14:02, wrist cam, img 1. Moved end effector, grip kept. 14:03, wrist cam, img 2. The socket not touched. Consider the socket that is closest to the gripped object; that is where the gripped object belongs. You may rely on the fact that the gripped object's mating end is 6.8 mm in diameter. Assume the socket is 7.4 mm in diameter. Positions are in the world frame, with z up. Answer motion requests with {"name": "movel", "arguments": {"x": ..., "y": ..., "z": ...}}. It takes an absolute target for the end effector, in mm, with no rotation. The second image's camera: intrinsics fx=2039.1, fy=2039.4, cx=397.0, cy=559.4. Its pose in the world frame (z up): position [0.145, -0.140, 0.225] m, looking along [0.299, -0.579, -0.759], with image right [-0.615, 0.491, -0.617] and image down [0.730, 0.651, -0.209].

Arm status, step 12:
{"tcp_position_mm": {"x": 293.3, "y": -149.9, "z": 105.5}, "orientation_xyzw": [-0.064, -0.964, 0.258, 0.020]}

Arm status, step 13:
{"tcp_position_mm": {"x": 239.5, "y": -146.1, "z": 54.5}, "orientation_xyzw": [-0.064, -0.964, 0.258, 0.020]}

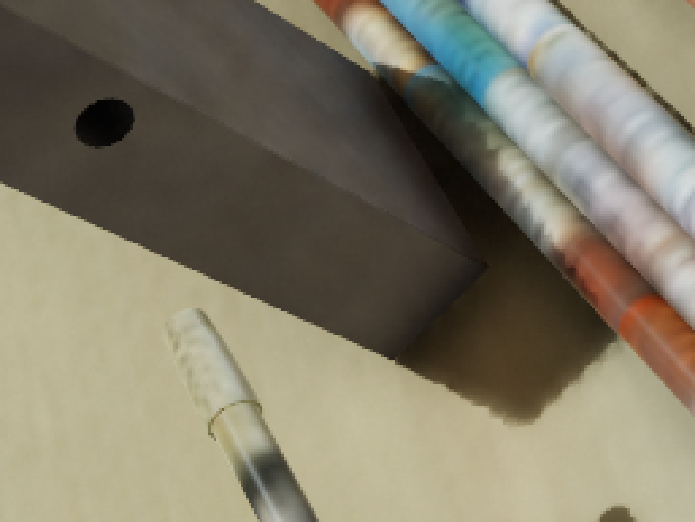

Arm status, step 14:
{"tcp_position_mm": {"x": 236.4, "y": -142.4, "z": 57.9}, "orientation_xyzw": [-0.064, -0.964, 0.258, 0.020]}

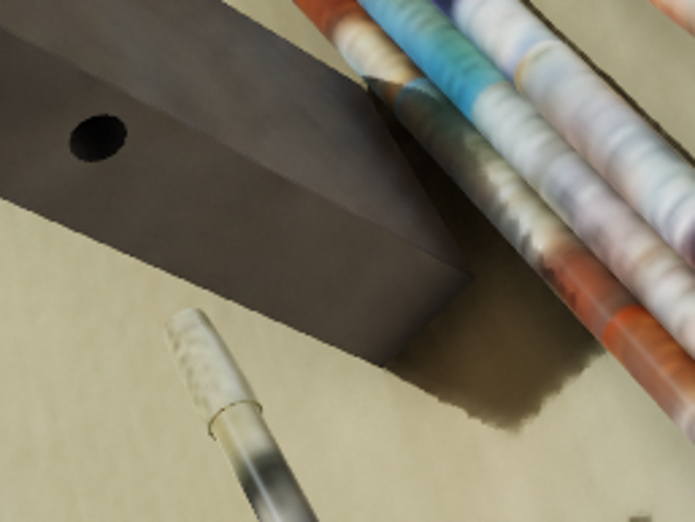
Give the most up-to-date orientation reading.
[-0.064, -0.964, 0.258, 0.020]
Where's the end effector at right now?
{"x": 236.4, "y": -142.4, "z": 57.9}
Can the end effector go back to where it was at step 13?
{"name": "movel", "arguments": {"x": 239.5, "y": -146.1, "z": 54.5}}
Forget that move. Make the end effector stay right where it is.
{"name": "movel", "arguments": {"x": 236.4, "y": -142.4, "z": 57.9}}
